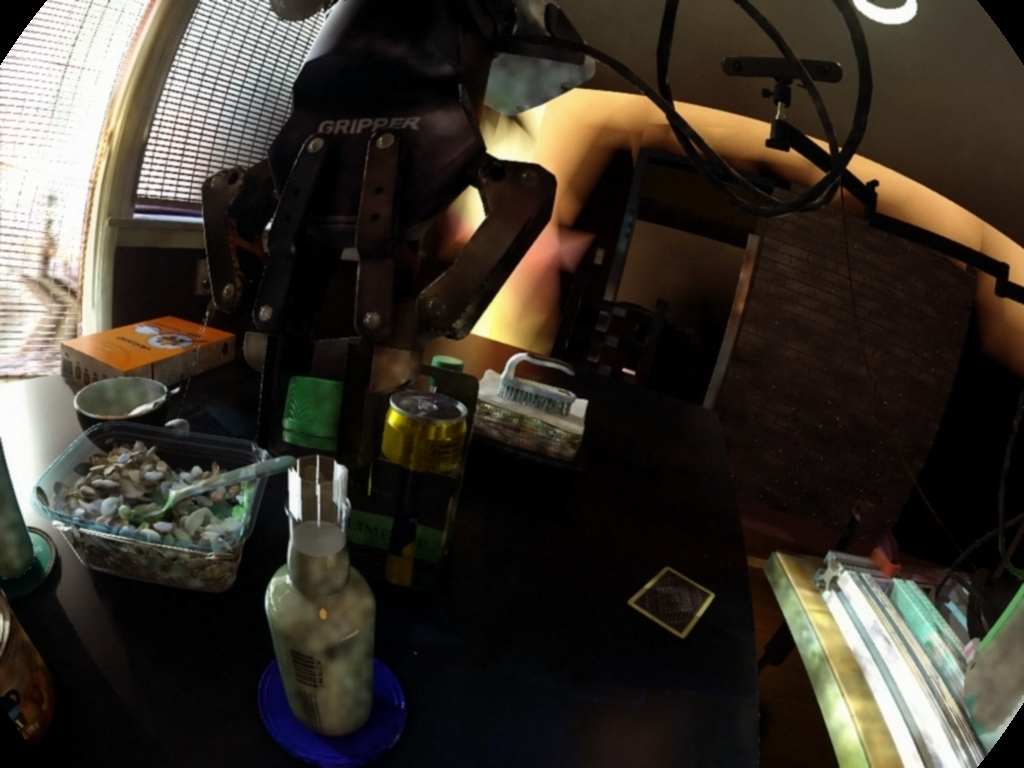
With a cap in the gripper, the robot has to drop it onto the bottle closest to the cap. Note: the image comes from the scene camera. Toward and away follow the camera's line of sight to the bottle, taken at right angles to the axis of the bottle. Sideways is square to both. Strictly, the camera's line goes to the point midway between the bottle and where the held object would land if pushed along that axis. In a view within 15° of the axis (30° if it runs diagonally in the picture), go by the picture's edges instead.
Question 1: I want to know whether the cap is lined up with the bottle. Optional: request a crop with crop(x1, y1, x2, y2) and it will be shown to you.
crop(220, 350, 400, 530)
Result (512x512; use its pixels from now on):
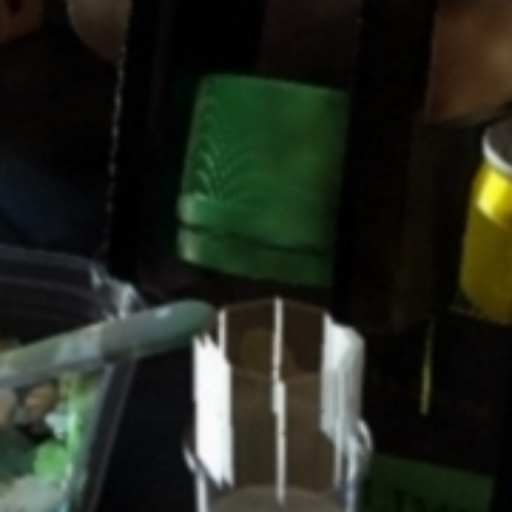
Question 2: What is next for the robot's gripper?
Tilt the cap's rear end 4 deg left and 21 deg towards the camera, pivoting on its leading end. Then guide it straight on.
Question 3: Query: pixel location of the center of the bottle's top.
x=280, y=339
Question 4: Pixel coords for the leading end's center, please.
x=279, y=269
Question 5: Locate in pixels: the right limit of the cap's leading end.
x=382, y=283
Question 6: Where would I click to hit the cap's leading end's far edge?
x=277, y=258
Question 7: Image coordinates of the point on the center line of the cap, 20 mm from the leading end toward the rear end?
x=301, y=98
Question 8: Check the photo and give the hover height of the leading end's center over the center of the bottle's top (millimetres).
9.1 mm
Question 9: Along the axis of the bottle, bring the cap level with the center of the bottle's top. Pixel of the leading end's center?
x=276, y=337
